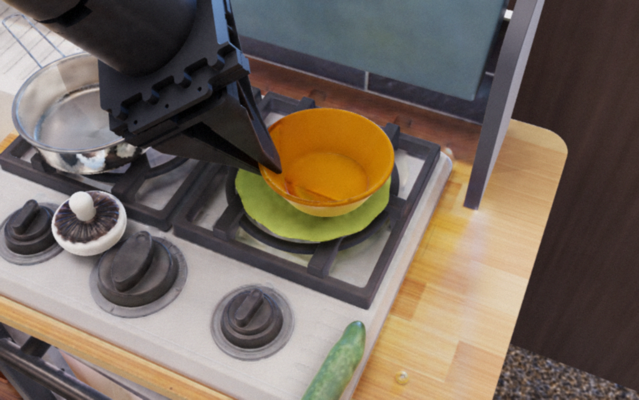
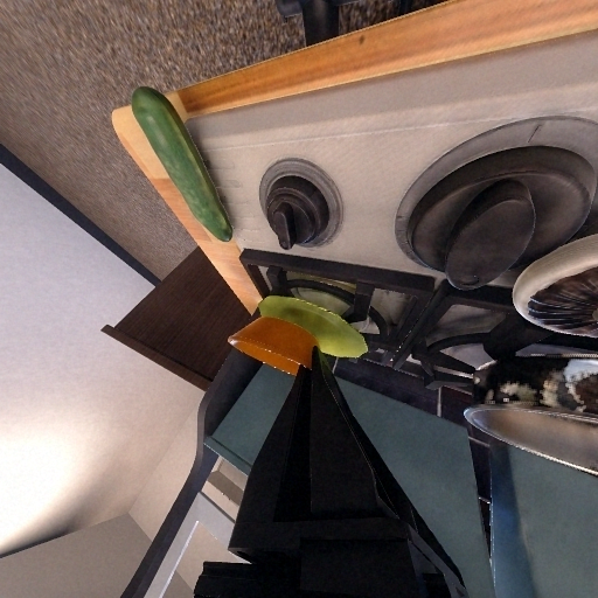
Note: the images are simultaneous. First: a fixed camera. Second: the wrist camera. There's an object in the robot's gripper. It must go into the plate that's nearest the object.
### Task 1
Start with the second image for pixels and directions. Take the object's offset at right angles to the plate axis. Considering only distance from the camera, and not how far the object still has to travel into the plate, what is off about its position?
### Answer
It is too close to the camera
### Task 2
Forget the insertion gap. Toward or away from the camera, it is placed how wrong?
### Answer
Too much toward the camera
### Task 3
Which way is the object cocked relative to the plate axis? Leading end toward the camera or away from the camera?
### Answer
Toward
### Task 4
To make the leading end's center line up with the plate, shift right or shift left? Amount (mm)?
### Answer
16 mm right
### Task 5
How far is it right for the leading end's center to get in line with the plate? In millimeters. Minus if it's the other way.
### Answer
16
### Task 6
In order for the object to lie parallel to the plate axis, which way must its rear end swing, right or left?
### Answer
Left
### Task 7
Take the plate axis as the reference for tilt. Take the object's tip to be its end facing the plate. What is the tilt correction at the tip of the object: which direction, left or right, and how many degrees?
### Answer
Right, 3.6°
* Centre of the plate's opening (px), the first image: x=317, y=175
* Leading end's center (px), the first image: x=326, y=185
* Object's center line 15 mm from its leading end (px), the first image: x=325, y=167
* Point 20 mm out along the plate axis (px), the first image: x=316, y=154
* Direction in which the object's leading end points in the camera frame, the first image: [0.02, 0.68, 0.73]
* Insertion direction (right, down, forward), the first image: [0.01, 0.63, 0.78]
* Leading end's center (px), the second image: x=288, y=331
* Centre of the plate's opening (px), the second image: x=309, y=331
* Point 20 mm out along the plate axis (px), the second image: x=300, y=352
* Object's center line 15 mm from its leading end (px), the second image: x=281, y=348
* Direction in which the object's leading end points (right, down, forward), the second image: [0.34, -0.82, 0.45]
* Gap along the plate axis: 11 mm
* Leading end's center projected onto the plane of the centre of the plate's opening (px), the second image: x=294, y=320
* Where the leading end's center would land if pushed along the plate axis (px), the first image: x=326, y=196
